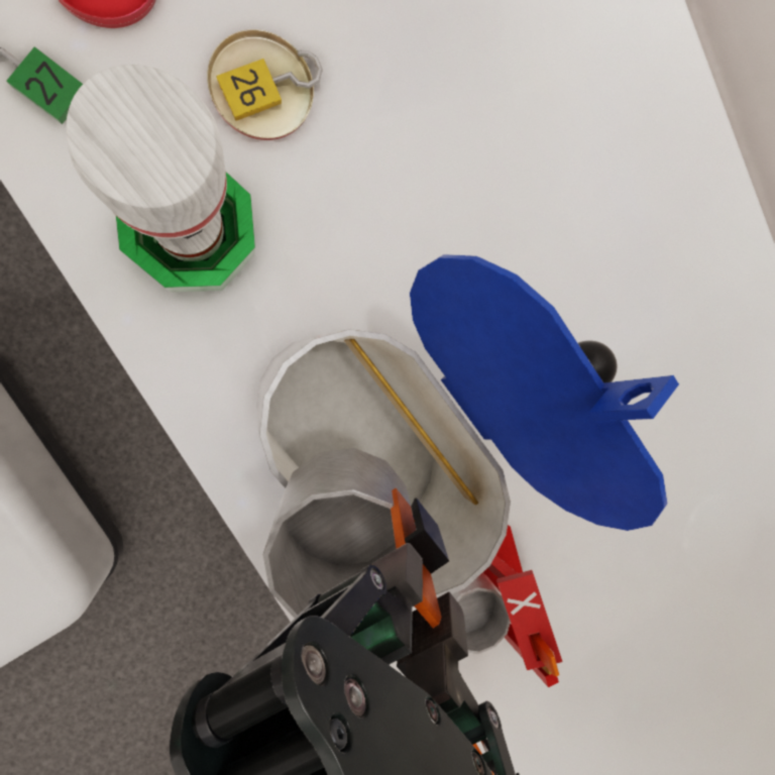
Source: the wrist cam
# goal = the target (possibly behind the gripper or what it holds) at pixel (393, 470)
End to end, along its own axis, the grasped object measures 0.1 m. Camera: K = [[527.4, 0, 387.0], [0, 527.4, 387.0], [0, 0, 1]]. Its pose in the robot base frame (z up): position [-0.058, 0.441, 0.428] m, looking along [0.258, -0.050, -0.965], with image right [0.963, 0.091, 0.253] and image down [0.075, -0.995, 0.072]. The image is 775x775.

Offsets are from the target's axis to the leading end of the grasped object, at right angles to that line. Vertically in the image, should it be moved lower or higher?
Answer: Higher
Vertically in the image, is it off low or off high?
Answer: Low
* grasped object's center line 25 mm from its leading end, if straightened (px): [356, 526]
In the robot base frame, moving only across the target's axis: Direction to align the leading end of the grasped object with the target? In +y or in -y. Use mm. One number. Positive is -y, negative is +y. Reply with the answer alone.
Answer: -16.0
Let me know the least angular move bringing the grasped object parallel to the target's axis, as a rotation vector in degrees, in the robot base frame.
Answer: [-9, 10, 0]
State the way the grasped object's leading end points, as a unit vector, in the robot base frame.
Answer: [0.18, 0.16, -0.97]
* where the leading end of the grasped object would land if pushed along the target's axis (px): [341, 501]
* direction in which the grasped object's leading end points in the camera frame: [-0.06, -0.22, 0.97]
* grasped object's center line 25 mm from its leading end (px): [344, 535]
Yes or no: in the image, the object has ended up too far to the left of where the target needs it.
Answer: Yes
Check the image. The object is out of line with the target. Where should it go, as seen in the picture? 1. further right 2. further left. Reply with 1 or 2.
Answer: 1
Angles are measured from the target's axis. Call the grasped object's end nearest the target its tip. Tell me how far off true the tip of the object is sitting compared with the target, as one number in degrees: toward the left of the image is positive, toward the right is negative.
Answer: -11°
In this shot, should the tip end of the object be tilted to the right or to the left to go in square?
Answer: It should be tilted to the left.
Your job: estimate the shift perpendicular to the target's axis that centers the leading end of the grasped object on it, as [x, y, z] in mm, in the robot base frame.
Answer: [24.9, 16.0, 0.0]
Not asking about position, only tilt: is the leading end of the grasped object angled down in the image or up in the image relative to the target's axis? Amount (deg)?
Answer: up, 8°
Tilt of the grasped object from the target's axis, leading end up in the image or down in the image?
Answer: up
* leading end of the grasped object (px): [345, 509]
